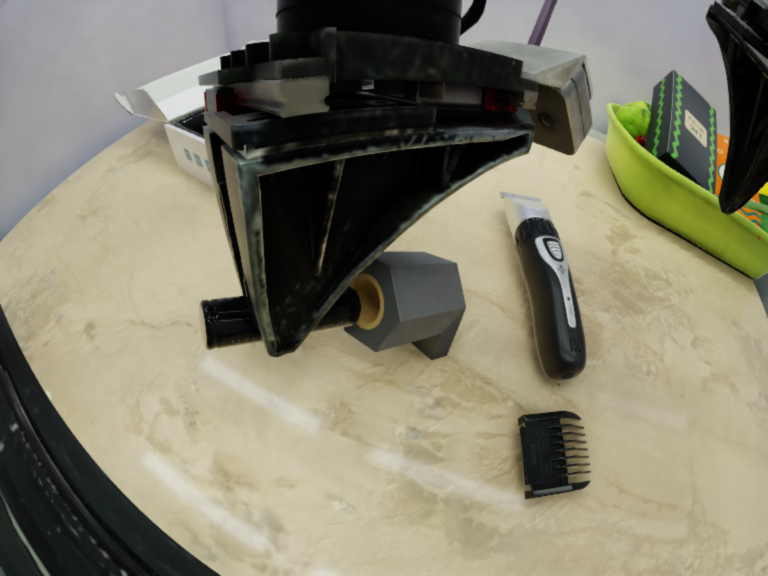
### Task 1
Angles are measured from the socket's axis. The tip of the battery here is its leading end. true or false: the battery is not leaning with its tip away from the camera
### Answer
true
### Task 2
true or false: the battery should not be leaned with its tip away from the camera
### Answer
false
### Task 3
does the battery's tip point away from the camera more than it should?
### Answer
no
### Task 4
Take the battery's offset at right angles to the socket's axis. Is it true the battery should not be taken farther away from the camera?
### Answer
Yes
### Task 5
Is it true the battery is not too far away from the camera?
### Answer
No
